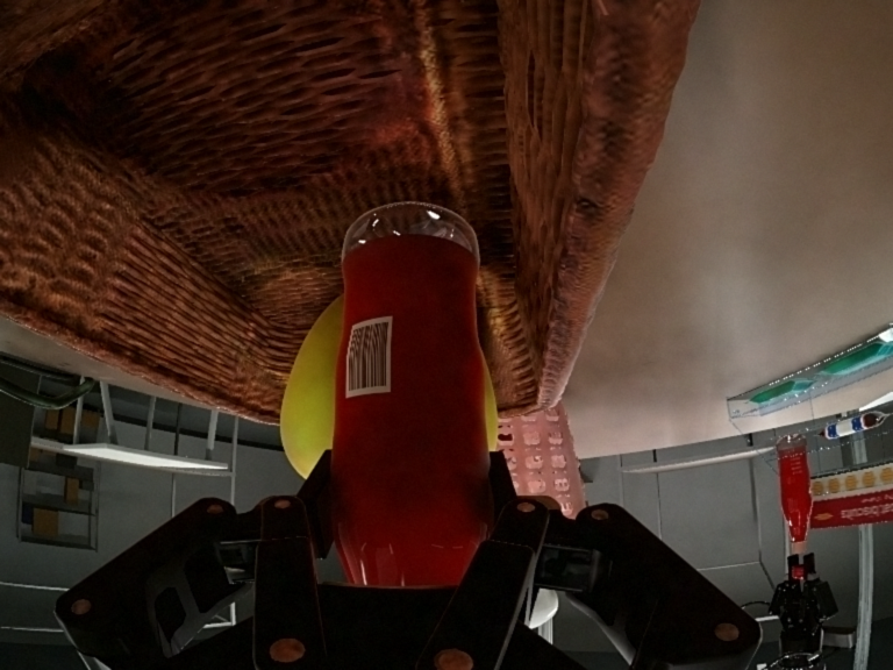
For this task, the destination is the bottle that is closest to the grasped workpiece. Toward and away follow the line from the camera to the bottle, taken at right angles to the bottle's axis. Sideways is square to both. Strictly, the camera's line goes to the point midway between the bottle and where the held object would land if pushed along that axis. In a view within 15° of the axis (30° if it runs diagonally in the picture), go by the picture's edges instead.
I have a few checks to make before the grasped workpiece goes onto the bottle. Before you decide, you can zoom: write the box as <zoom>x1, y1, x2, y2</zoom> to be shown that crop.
<zoom>730, 510, 850, 630</zoom>
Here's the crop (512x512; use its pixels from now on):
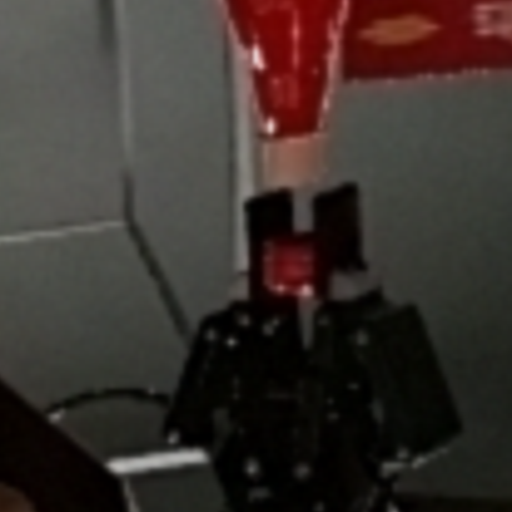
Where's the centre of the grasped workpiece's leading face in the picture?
[302, 237]
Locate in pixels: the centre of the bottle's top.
[294, 180]
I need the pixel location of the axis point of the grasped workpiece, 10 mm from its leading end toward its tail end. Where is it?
[302, 263]
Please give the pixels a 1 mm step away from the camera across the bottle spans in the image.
0.5
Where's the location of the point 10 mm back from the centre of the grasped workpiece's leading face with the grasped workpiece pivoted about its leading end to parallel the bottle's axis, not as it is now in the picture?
[302, 263]
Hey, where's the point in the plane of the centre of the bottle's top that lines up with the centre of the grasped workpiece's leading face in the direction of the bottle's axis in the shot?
[301, 177]
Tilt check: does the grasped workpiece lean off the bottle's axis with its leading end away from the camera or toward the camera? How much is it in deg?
away, 3 degrees
